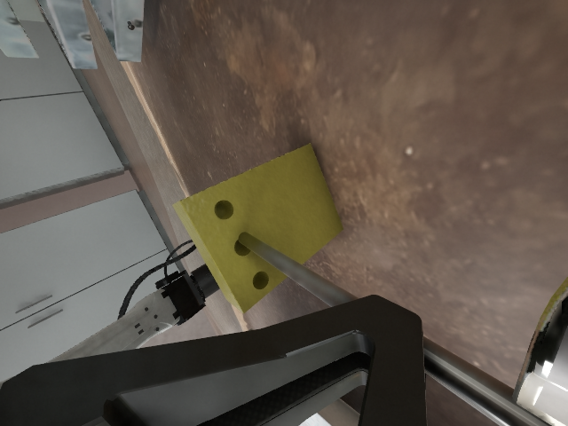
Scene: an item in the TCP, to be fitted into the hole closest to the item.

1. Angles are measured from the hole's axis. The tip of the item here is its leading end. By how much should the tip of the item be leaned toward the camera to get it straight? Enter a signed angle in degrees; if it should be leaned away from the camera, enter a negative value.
-6°
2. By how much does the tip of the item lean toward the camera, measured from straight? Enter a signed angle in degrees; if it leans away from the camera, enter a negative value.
6°
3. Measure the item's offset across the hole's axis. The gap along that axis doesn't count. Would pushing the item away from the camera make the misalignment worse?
No
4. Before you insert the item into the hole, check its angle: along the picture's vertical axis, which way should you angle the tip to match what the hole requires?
Down
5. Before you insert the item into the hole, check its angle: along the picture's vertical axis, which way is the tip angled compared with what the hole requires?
Up
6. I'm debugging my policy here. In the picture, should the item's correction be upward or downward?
Downward
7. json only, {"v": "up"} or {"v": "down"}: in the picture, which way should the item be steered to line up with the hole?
{"v": "down"}
